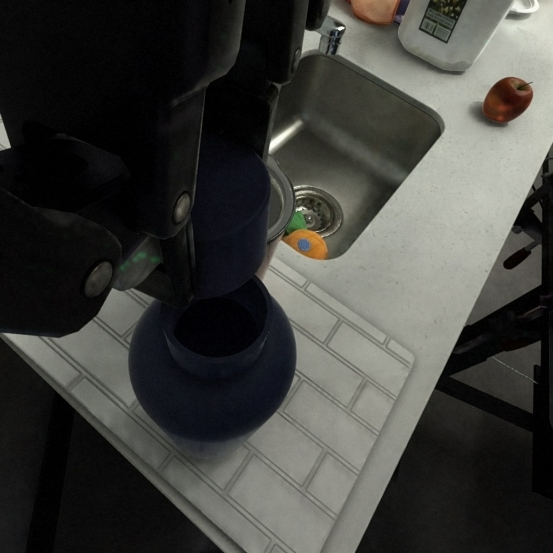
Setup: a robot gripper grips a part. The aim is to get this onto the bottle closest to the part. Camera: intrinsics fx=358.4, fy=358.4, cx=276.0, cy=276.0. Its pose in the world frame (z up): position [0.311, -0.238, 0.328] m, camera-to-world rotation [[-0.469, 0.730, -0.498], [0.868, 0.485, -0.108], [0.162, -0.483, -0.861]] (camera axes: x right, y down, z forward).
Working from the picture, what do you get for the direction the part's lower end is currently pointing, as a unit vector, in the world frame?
[0.00, 0.10, -0.99]
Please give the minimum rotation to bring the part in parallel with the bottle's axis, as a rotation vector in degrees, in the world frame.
[-6, 0, 0]
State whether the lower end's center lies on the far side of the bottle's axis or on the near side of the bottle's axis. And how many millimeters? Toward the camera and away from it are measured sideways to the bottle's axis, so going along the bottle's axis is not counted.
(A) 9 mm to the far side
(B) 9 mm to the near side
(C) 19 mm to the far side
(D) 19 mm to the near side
C
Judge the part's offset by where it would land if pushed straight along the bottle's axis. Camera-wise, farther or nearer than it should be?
Farther
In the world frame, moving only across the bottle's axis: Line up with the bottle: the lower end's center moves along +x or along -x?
+x
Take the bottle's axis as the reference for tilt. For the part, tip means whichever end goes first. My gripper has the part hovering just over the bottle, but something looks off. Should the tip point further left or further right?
Further left.
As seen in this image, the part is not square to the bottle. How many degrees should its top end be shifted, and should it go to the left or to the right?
5 degrees, to the right
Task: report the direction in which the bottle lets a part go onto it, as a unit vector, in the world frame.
[0.00, 0.00, -1.00]
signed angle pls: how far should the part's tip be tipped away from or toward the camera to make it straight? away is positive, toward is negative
+3°
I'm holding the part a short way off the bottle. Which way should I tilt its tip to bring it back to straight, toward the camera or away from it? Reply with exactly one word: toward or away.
away
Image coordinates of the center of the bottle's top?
(218,308)
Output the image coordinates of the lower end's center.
(201,243)
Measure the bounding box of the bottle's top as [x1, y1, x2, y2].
[160, 261, 272, 363]
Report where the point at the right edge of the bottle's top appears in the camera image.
(273,308)
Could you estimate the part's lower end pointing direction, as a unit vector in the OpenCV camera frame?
[-0.07, 0.53, 0.85]
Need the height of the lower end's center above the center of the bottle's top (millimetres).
10 mm
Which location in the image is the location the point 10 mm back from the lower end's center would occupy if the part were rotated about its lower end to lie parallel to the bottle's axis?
(201,224)
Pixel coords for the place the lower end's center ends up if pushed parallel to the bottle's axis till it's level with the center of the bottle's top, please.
(202,258)
